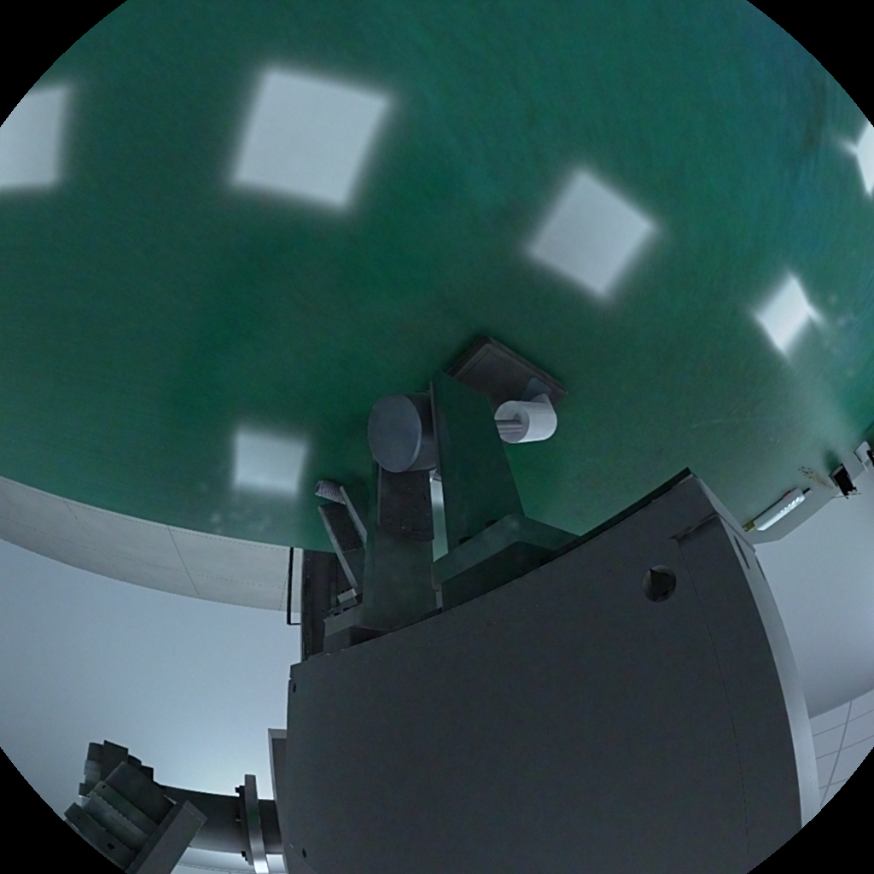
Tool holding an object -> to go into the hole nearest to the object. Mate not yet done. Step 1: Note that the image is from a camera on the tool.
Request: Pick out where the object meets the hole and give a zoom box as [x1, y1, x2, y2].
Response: [480, 380, 580, 480]
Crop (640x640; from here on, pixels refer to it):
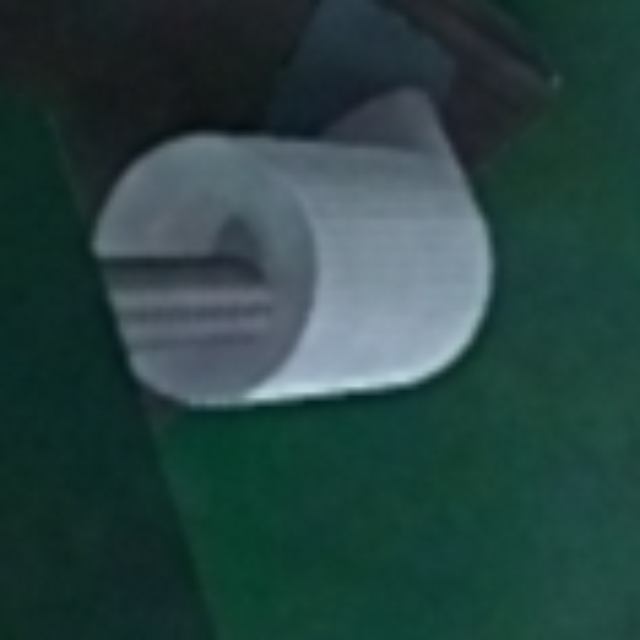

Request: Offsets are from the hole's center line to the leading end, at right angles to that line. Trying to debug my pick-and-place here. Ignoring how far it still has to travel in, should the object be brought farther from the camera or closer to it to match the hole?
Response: Farther

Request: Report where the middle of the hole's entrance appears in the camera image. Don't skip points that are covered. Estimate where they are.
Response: [202, 269]

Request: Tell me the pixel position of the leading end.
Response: [232, 300]

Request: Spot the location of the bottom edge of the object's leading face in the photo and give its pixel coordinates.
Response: [233, 347]

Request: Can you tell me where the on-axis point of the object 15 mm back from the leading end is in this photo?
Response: [144, 304]

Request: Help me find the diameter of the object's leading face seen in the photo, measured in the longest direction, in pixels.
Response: 93 px

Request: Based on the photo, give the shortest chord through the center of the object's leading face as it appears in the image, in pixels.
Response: 79 px

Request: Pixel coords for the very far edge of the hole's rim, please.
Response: [137, 272]

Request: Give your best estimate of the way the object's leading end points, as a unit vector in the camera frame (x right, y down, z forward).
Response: [0.66, -0.04, 0.75]

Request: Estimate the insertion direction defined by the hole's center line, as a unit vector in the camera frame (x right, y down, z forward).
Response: [0.67, -0.04, 0.74]

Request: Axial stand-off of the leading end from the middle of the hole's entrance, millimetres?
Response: 0.4 mm

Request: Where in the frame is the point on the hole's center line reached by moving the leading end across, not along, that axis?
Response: [200, 269]
